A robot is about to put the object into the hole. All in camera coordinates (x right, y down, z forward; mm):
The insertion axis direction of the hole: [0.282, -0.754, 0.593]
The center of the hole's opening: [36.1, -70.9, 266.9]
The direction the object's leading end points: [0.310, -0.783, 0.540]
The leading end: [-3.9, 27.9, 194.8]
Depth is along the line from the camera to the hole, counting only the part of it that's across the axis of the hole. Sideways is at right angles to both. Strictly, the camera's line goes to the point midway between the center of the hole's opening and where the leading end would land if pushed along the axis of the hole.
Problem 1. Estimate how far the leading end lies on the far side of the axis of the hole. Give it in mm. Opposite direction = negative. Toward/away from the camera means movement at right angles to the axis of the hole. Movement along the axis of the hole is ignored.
4.9

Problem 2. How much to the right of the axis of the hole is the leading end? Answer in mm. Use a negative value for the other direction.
-3.2

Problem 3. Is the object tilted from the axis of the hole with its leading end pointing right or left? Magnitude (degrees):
Right, 1.1°

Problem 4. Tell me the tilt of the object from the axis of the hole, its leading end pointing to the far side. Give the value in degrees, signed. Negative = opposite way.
-3.6
